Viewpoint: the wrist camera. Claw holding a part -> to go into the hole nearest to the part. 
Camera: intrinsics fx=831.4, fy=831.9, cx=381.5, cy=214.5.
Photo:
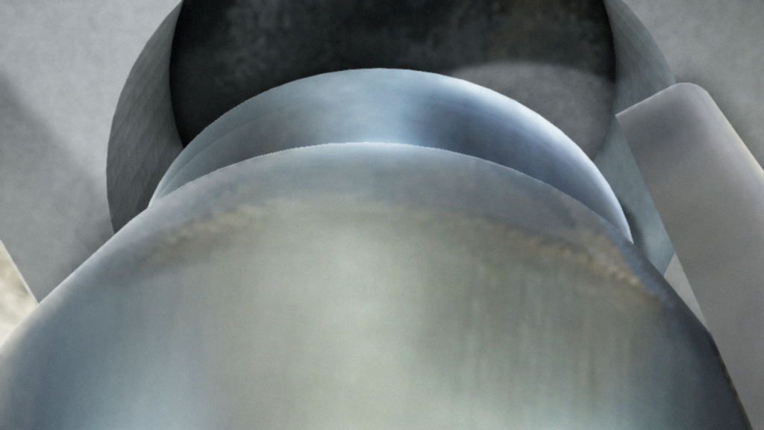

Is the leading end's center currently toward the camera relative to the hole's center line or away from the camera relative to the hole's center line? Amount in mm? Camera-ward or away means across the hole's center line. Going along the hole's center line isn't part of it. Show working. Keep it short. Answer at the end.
Leading end at (384, 303), hole at (399, 214)
Gap along the axis ≈ 2.6 mm
Pushed straight in, it lands at (383, 287)
Its miss has a component of 72.1 px away from the camera
Scale that way ≈ 8.85 px/mm
Offset = 72.1 / 8.85 = 8.1 mm
Answer: 8.1 mm away
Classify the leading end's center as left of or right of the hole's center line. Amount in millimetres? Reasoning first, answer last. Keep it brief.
Leading end at (384, 303), hole at (399, 214)
Gap along the axis ≈ 2.6 mm
Pushed straight in, it lands at (383, 287)
Its miss has a component of 18.5 px left
Scale that way ≈ 10.52 px/mm
Offset = 18.5 / 10.52 = 1.8 mm
Answer: 1.8 mm left
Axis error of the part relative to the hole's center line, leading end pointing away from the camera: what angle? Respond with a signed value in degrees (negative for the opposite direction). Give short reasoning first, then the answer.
If it were straight, the part would be seen about 36° from end-on
It's seen about 36° from end-on
Its back end leans 36 - 36 = 0°
Answer: 0
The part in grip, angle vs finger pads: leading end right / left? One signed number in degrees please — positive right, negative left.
0
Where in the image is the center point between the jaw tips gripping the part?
(388, 315)
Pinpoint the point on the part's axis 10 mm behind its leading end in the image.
(378, 372)
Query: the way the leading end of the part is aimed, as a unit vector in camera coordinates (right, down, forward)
[0.05, -0.49, 0.87]
